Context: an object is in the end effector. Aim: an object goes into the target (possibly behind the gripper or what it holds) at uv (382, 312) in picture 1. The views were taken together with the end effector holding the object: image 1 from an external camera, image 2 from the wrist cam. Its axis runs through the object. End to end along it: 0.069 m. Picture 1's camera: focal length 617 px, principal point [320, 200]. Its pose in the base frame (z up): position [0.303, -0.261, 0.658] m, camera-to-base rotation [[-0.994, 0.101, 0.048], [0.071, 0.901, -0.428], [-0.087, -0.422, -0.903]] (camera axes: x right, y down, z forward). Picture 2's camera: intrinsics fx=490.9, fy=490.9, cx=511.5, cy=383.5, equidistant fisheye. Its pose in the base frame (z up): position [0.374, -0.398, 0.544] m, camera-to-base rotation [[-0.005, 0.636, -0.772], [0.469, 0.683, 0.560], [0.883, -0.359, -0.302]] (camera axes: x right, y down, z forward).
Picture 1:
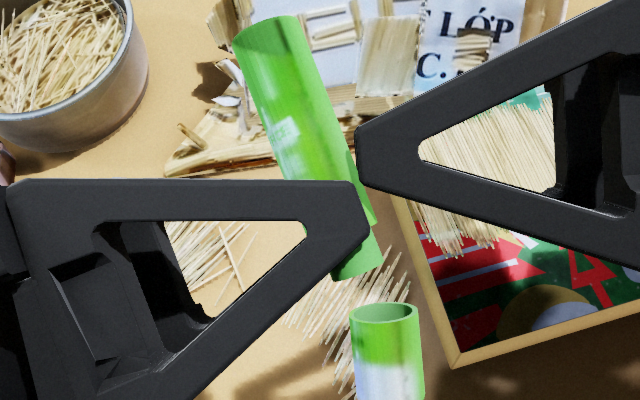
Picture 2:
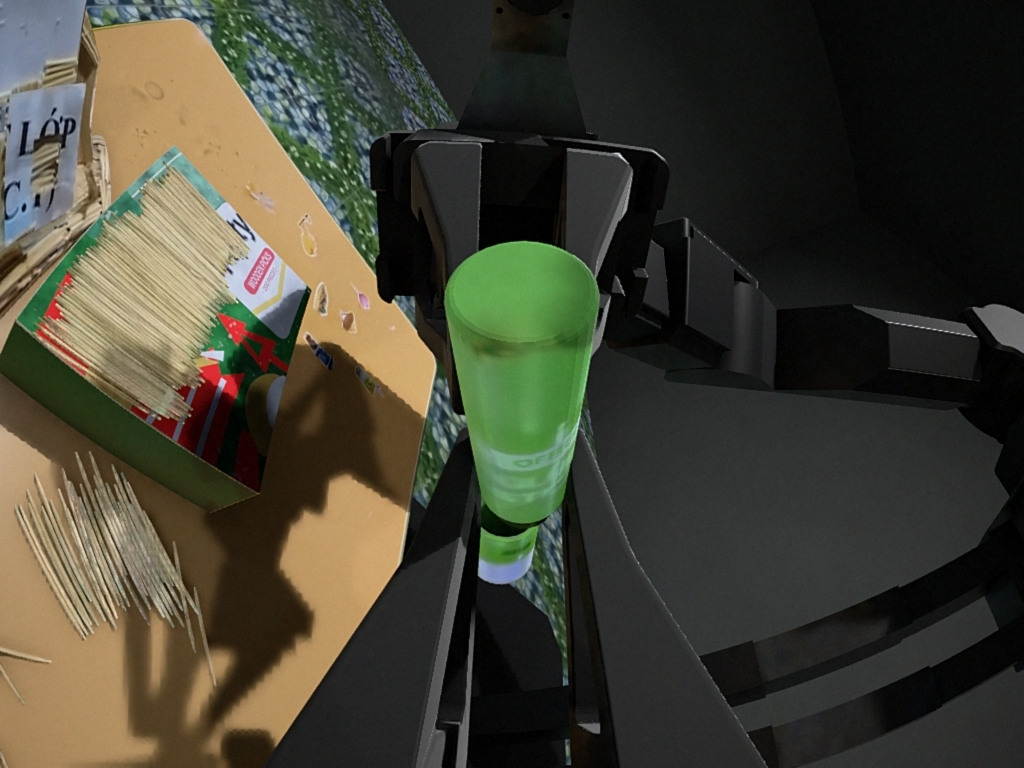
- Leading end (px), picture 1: [358, 271]
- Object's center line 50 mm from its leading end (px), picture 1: [289, 95]
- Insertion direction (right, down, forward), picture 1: [0.11, 0.99, 0.11]
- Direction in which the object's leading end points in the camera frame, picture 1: [0.37, 0.93, 0.01]
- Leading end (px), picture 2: [523, 499]
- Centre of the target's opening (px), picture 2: [505, 511]
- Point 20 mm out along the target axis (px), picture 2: [510, 462]
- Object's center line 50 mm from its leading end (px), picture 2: [522, 376]
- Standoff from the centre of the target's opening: 13.0 mm
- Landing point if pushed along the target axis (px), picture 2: [519, 529]
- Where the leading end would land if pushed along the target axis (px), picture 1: [363, 318]
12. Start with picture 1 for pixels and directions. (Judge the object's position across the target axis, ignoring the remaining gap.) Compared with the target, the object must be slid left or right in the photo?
Right
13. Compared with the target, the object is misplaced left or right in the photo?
Left
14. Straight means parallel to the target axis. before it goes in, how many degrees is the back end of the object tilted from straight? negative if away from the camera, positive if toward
-5°
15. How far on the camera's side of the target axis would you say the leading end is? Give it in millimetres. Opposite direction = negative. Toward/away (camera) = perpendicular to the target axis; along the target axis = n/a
3.8
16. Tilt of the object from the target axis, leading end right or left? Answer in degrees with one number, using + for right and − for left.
16
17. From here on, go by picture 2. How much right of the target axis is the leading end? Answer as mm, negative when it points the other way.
4.2
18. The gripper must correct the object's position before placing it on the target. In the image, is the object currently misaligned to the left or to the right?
To the right
